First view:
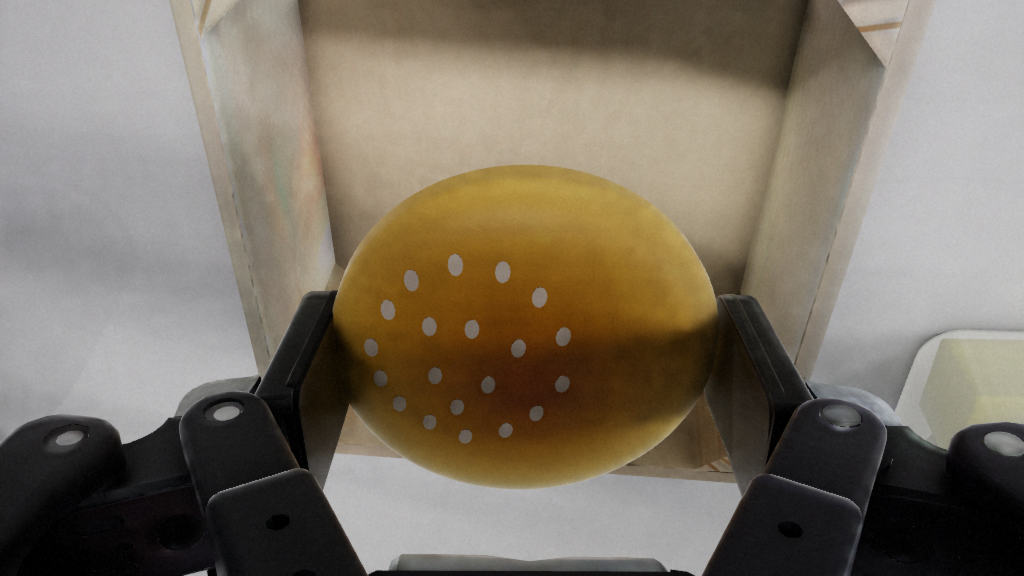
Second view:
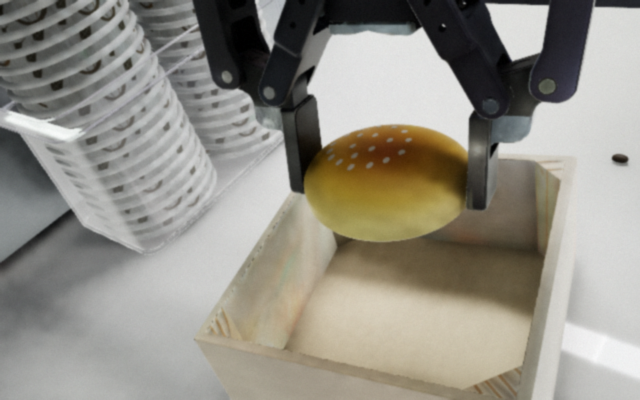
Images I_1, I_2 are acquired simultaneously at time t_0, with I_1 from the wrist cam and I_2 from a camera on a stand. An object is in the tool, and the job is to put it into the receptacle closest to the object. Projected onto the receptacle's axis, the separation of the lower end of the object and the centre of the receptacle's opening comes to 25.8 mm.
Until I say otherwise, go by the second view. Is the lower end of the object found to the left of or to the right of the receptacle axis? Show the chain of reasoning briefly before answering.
Leading end at [389, 188], receptacle at [393, 243]
Gap along the axis ≈ 25.8 mm
Pushed straight in, it lands at [400, 233]
Its miss has a component of 8.3 px to the right
Scale that way ≈ 2.32 px/mm
Offset = 8.3 / 2.32 = 3.6 mm
Final answer: Right
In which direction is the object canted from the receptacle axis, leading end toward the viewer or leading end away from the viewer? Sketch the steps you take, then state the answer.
If it were straight, the object would be seen about 52° from end-on
It's seen about 54° from end-on
Its rear end leans 54 - 52 = 2° away from the viewer, so its leading end points toward the viewer
Final answer: Toward
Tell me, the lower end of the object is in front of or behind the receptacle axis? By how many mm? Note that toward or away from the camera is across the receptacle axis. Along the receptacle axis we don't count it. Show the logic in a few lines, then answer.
The second view: leading end at [389, 188], receptacle at [393, 243]
The first view: leading end at [523, 326], receptacle at [527, 267]
Let g be the gap along the axis, d the offset away from the second view's camera, and s the offset to the right in the second view
s ≈ 3.6 mm
In the second view it looks 22.3 mm out along the axis: 0.73 g + 0.69 d - 0.01 s = 22.3
In the first view it looks 10.9 mm out along the axis: 0.61 g - 0.68 d - 0.41 s = 10.9
Solving: g = 25.9 mm, d = 5.0 mm
Final answer: Behind, 5.0 mm
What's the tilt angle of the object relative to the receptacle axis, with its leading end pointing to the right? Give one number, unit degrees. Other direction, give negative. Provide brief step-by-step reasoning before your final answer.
Leading end at [389, 188]
10 mm back along its center line: [387, 168]
If it were straight, that would be at [384, 169]
The difference has a component of 2.6 px to the right
At about 2.51 px/mm, that's 2.6 / 2.51 = 1.0 mm
Its rear end leans asin(1.0 / 10) = 6° that way, so its leading end points to the left
Final answer: -6
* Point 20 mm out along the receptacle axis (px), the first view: [520, 329]
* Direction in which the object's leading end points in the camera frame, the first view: [0.00, -0.57, 0.82]
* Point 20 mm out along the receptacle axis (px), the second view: [385, 208]
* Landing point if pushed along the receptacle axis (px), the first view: [532, 244]
